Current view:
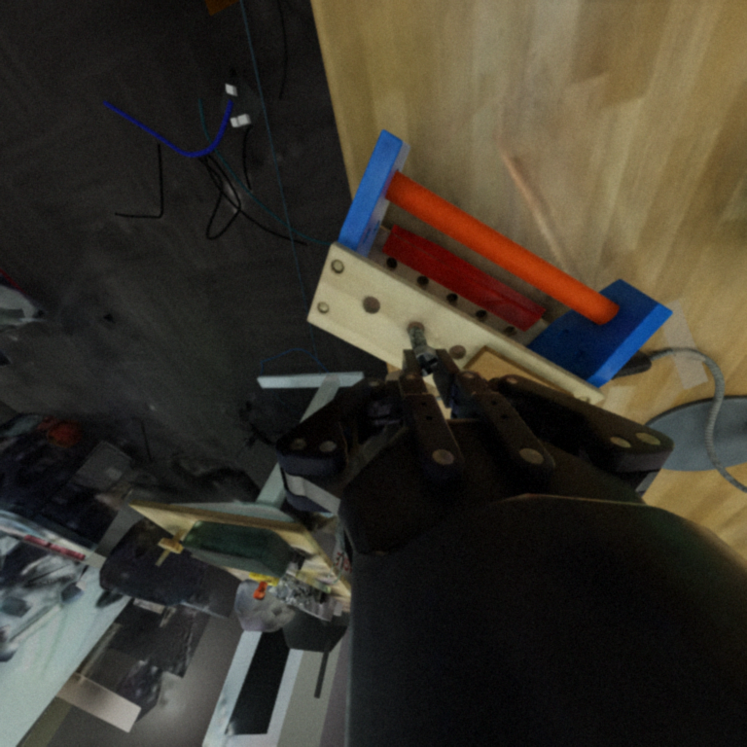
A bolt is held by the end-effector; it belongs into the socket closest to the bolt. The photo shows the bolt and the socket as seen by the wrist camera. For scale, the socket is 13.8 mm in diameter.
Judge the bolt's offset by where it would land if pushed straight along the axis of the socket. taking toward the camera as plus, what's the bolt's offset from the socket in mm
+2.2 mm

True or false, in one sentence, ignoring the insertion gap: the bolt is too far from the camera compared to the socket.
False, it is not too far from the camera.

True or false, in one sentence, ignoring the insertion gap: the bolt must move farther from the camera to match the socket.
True, it must move farther from the camera.

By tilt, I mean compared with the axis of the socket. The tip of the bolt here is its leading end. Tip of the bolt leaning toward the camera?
No

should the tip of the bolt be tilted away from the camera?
no

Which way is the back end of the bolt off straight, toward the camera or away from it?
Toward the camera, by 5°.

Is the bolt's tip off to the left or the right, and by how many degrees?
The left, 12°
